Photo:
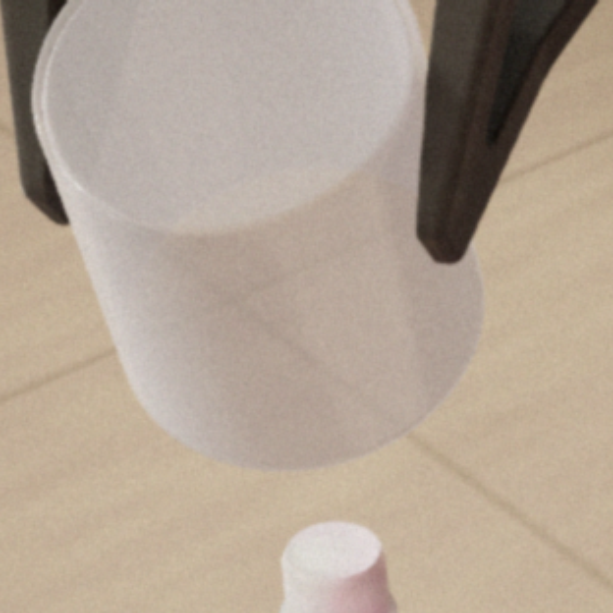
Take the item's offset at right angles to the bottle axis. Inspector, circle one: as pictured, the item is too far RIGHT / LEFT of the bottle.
Left
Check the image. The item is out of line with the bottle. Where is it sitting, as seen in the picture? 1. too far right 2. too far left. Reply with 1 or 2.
2
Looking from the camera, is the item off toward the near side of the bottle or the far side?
Far side
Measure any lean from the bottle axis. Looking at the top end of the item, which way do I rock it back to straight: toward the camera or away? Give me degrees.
Away from the camera, 22°
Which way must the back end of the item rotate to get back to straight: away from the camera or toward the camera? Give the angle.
Away from the camera, 22°
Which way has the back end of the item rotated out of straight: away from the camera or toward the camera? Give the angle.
Toward the camera, 22°
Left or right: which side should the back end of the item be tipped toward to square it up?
Right
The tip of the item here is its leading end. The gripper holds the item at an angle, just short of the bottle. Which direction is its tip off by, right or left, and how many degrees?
Right, 7 degrees
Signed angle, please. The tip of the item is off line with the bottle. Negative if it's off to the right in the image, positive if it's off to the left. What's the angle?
-7°
